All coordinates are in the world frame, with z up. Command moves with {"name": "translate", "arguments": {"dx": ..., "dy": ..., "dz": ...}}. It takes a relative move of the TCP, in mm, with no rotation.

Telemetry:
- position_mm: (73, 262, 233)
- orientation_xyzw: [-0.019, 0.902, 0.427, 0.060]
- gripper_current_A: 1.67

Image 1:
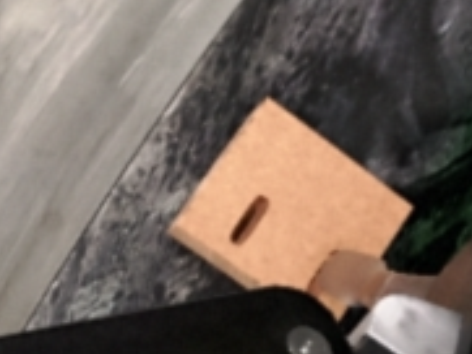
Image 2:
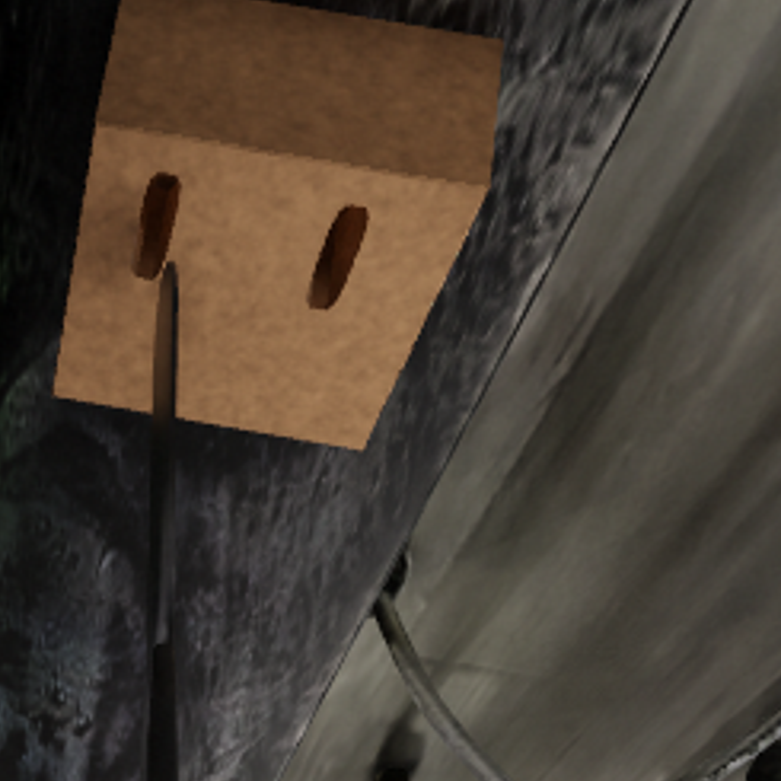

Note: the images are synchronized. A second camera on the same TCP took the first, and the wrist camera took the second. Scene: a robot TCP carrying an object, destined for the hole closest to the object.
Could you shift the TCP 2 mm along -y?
{"name": "translate", "arguments": {"dx": 0, "dy": -2, "dz": 0}}
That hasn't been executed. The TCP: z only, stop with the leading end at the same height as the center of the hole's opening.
{"name": "translate", "arguments": {"dx": 0, "dy": 0, "dz": -11}}
